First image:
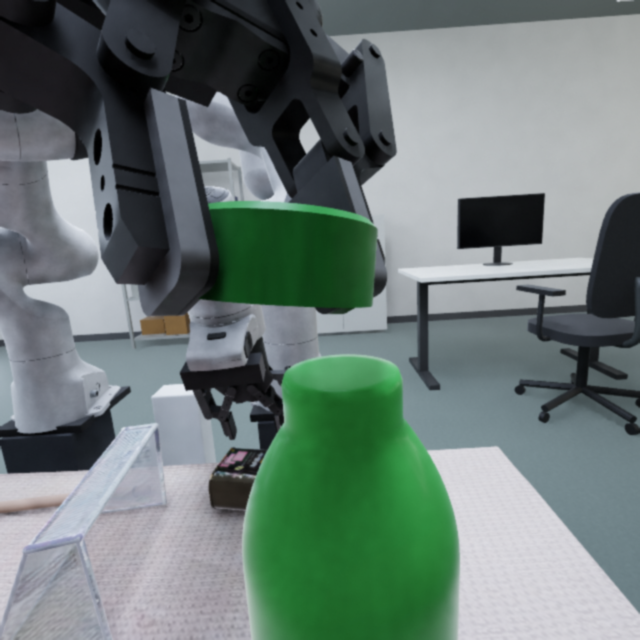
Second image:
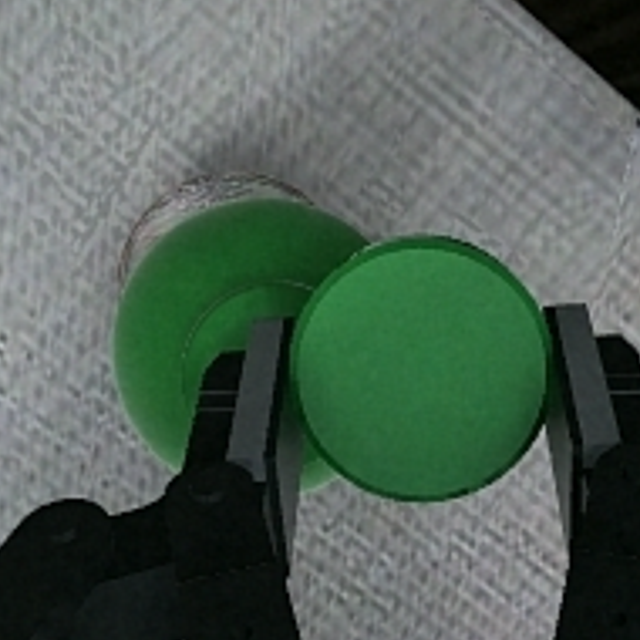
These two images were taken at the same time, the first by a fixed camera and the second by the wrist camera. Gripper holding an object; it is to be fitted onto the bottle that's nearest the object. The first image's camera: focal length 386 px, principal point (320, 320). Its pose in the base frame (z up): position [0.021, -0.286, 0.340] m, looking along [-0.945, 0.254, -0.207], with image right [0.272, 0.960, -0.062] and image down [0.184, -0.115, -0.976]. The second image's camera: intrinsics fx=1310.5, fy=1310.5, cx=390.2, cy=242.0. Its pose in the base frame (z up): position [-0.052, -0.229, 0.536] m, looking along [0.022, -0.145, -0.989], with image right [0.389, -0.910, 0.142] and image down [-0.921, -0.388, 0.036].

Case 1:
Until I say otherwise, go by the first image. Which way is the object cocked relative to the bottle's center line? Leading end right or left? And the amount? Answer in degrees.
left, 7°

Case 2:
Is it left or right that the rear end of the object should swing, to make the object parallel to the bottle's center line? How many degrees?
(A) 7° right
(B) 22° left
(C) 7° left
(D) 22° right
C

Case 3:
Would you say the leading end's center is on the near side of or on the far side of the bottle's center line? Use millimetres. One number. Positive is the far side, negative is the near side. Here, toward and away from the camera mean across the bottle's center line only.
-18.6

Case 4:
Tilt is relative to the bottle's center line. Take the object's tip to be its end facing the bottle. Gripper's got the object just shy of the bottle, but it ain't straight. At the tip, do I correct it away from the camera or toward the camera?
Away

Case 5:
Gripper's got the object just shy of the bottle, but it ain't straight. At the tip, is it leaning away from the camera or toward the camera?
Toward
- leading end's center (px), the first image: (281, 300)
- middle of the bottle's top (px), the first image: (341, 371)
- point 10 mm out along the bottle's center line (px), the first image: (339, 337)
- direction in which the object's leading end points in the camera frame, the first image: [-0.06, 0.99, 0.10]
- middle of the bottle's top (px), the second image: (277, 379)
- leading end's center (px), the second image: (421, 356)
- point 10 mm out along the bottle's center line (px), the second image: (280, 387)
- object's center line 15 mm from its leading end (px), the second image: (421, 370)
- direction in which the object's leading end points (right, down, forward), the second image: [0.02, -0.05, 1.00]
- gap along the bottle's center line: 24.3 mm
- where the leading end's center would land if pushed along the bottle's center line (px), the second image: (399, 340)
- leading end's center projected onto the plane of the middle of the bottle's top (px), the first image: (290, 402)

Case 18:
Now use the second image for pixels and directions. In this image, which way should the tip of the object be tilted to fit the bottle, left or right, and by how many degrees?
Left, 9 degrees

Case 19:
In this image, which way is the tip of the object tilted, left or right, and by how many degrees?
Right, 9 degrees

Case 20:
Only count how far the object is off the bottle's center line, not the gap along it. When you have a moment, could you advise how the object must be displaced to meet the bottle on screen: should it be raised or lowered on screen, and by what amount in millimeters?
Lowered, 6.6 mm

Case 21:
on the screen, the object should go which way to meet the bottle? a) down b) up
a
